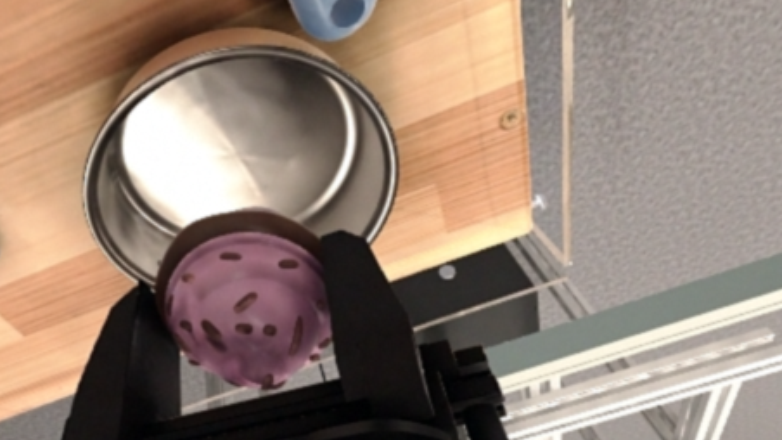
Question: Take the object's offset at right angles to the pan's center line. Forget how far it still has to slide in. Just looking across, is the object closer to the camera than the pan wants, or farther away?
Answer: farther away
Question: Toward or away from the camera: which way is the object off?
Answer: Away from the camera
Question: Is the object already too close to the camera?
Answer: No
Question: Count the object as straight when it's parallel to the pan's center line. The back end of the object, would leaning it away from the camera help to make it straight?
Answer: Yes
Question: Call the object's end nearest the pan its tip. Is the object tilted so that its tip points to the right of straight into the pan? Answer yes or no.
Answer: yes
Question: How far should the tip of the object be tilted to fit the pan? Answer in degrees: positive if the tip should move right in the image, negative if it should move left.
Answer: -9°
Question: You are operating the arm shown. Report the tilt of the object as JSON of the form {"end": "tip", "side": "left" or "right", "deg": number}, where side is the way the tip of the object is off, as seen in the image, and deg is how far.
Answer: {"end": "tip", "side": "right", "deg": 9}
